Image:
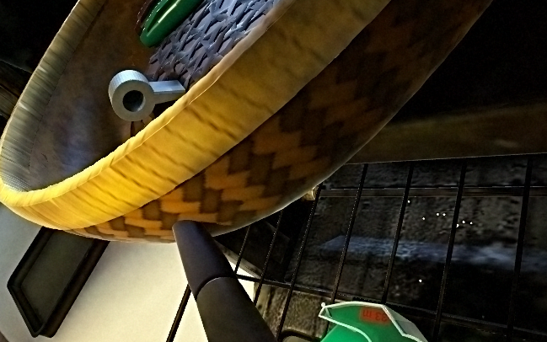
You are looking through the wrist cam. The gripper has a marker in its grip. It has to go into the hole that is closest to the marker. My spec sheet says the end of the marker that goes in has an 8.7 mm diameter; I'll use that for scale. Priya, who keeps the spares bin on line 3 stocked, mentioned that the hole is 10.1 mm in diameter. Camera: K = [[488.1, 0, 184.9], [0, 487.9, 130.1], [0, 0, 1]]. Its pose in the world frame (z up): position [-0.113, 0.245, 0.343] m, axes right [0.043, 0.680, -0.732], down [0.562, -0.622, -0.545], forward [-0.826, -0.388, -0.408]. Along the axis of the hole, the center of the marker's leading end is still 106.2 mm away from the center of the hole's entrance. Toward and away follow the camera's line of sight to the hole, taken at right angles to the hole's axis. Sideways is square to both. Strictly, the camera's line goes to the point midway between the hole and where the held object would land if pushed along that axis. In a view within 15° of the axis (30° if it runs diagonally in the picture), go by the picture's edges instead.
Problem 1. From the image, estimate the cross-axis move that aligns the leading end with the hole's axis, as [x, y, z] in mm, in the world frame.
[0.4, -1.4, -3.7]
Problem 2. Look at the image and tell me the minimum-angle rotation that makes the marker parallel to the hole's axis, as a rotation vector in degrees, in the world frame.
[1, -2, 0]
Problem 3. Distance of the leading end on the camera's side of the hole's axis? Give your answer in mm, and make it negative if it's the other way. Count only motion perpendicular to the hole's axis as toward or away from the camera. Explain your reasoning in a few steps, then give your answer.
Leading end at [186, 223], hole at [134, 101]
Gap along the axis ≈ 106.2 mm
Pushed straight in, it lands at [129, 93]
Its miss has a component of 8.6 px closer to the camera
Scale that way ≈ 2.16 px/mm
Offset = 8.6 / 2.16 = 4.0 mm
So: 4.0
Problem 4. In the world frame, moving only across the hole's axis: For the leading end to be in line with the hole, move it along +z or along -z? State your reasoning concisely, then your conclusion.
Move right ≈ 0.5 mm, along [-0.25, 0.84, -0.48]
Move farther from the camera ≈ 4.0 mm, along [0.13, -0.46, -0.88]
z: 0.5 × -0.48 + 4.0 × -0.88 = -3.8 mm
So: -z
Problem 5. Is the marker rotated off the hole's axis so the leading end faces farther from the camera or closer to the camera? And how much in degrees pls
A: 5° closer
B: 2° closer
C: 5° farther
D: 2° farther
B
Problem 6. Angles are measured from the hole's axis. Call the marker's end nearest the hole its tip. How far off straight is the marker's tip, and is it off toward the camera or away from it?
2°, toward the camera
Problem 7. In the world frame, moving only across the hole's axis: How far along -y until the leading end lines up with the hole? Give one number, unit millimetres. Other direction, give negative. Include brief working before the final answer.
Move right ≈ 0.5 mm, along [-0.25, 0.84, -0.48]
Move farther from the camera ≈ 4.0 mm, along [0.13, -0.46, -0.88]
y: 0.5 × 0.84 + 4.0 × -0.46 = -1.4 mm
So: 1.4
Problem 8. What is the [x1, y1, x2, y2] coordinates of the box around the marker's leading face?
[171, 211, 200, 236]
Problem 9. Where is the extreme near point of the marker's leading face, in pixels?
[181, 212]
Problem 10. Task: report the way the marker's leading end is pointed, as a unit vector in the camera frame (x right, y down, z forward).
[-0.26, -0.39, 0.88]
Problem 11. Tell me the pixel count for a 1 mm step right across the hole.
2.3
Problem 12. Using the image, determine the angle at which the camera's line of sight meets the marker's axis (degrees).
37
